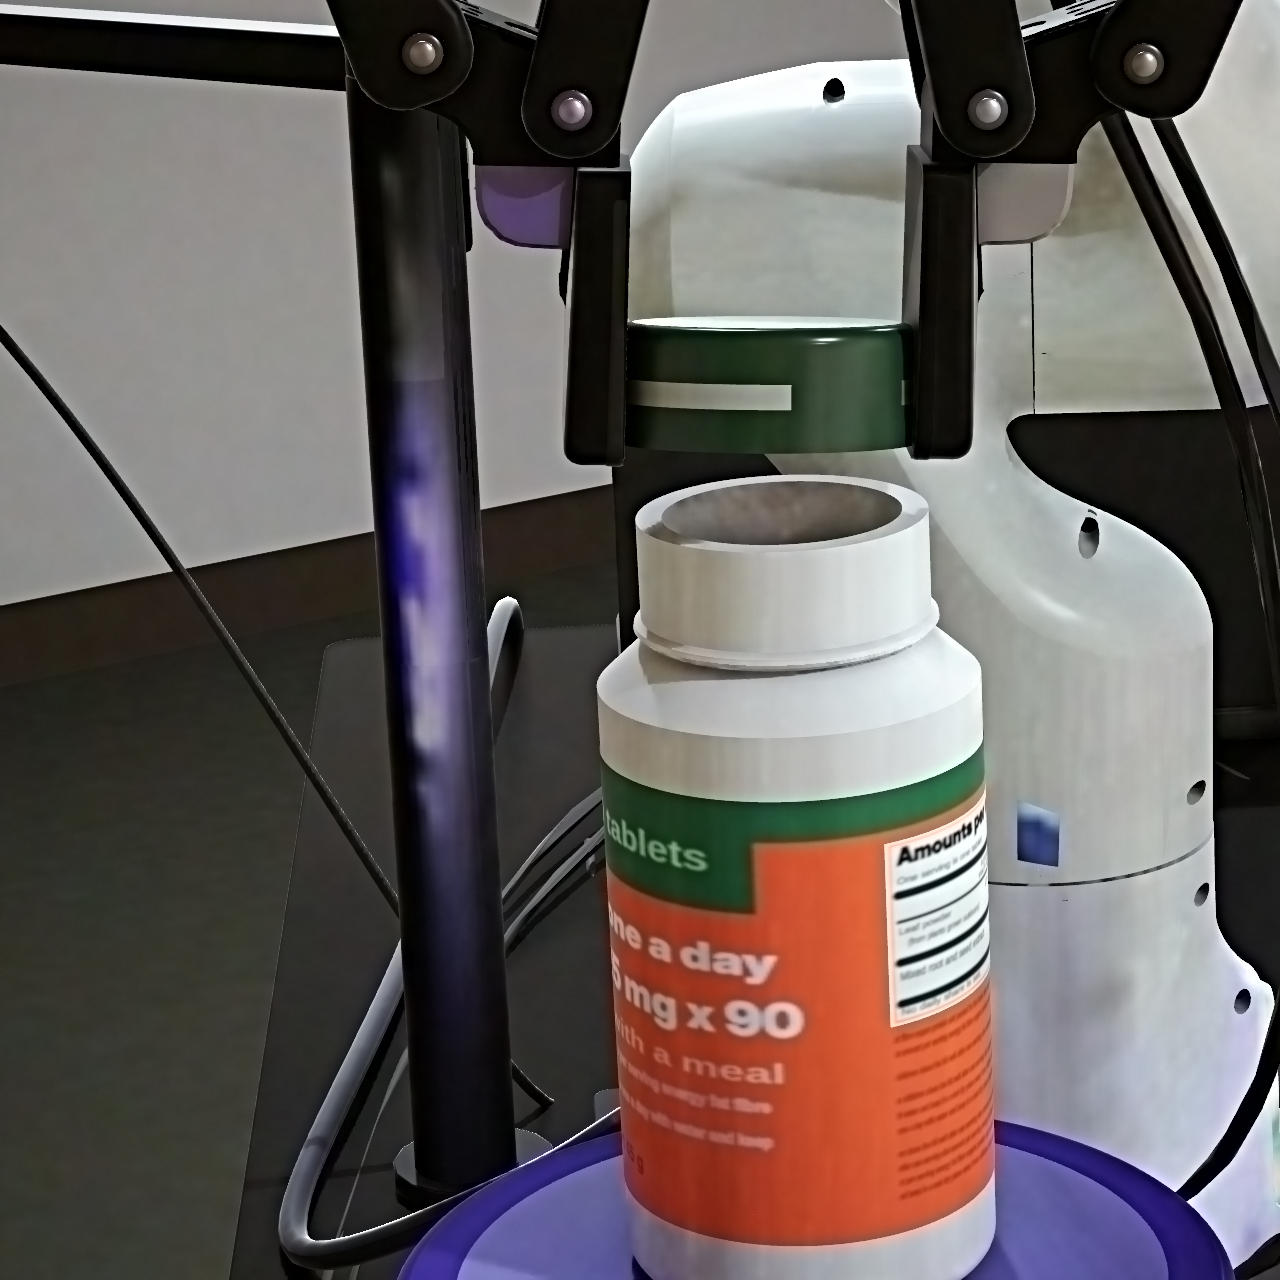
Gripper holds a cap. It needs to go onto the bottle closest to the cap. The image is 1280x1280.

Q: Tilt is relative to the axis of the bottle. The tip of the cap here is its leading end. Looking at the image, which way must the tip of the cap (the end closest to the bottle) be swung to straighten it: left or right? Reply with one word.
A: right
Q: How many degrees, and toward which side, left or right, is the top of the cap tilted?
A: 3 degrees, right
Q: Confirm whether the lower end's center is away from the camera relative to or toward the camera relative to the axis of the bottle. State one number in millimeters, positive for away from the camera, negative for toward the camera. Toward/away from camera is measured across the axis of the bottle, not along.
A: -3.5
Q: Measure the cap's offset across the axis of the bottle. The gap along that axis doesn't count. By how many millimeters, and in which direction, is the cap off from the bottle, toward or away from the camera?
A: 3.5 mm toward the camera
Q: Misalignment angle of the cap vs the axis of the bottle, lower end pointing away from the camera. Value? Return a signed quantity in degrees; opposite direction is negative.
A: -10
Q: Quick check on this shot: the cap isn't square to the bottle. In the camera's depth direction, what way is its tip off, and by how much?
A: Toward the camera, 10°
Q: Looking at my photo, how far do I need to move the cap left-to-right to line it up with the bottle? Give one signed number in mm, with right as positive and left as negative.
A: +1.6 mm
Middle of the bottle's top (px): [781, 512]
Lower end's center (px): [765, 441]
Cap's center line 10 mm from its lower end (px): [766, 362]
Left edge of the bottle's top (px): [634, 518]
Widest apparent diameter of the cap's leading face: 302 px
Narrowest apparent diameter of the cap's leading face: 23 px
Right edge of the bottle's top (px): [929, 505]
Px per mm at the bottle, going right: 7.8
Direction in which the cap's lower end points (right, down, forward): [0.00, 0.99, 0.13]
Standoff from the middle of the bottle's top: 10.3 mm
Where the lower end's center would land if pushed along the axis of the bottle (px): [769, 519]
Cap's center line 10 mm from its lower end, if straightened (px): [762, 364]
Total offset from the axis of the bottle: 3.9 mm
